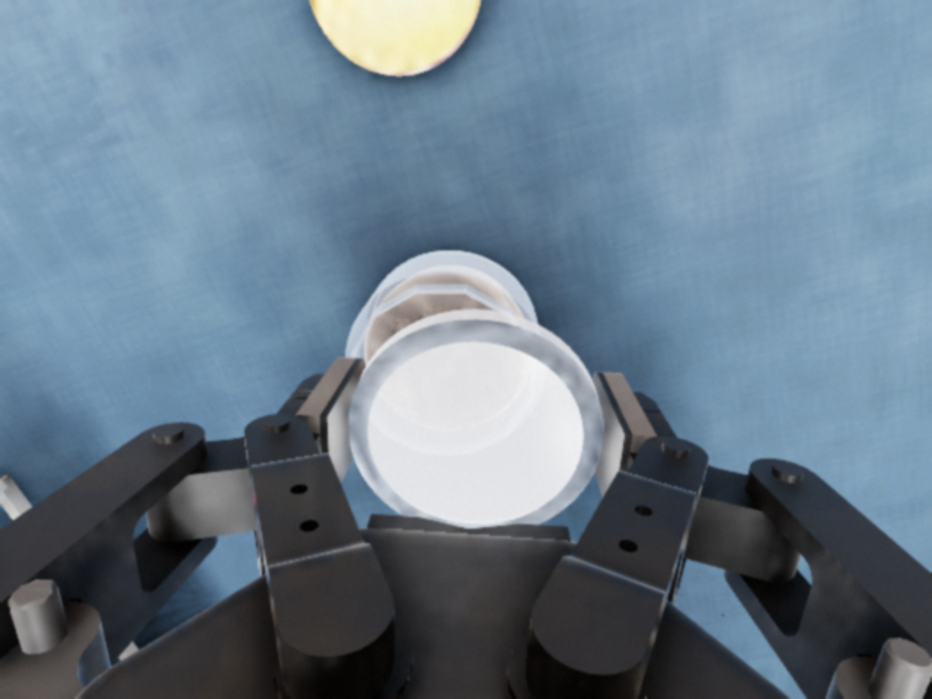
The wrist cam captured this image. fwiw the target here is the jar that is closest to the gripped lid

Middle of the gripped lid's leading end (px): (475, 424)
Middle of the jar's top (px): (443, 376)
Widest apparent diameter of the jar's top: 189 px
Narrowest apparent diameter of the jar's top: 167 px
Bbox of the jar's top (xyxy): [350, 288, 536, 455]
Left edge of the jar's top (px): (349, 364)
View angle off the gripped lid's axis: 32.2°
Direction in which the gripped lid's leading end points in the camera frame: [0.05, -0.42, 0.91]
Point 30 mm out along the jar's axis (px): (433, 429)
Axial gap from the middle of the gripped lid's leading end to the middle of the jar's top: 26.4 mm
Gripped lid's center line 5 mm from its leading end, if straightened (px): (474, 434)
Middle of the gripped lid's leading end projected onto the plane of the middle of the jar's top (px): (478, 378)
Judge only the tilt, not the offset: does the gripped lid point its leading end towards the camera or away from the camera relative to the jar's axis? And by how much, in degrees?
Towards, 2.0°
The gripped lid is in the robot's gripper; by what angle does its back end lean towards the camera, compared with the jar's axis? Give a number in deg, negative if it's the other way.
-2.0
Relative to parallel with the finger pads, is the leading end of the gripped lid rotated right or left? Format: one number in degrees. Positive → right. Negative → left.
+0.2
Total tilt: 2.0°
